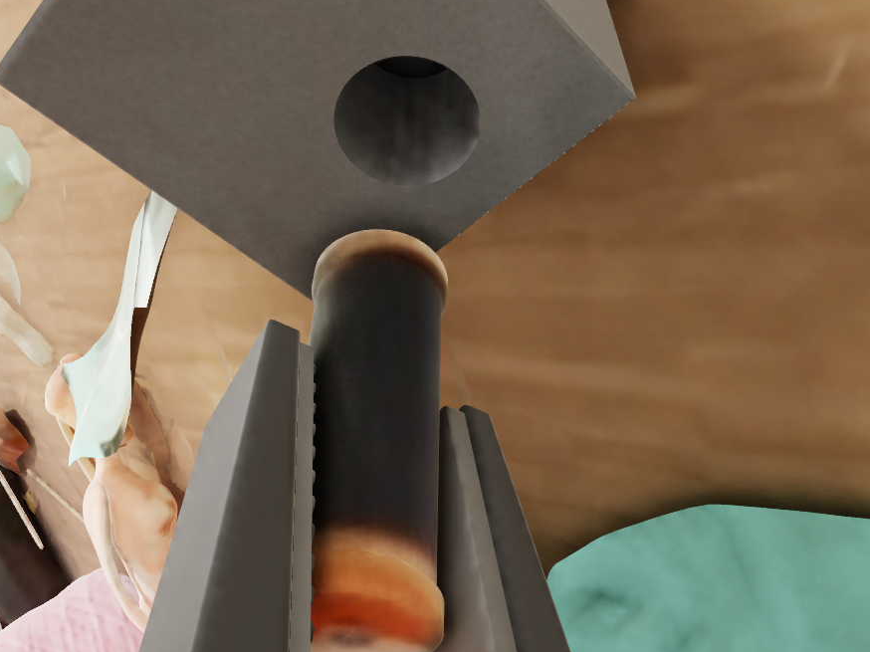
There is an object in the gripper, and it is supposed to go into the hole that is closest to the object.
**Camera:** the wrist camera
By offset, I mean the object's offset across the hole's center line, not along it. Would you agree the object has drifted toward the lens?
No
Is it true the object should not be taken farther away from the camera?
Yes
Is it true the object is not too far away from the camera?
No
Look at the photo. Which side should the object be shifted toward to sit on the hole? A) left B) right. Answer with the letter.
B
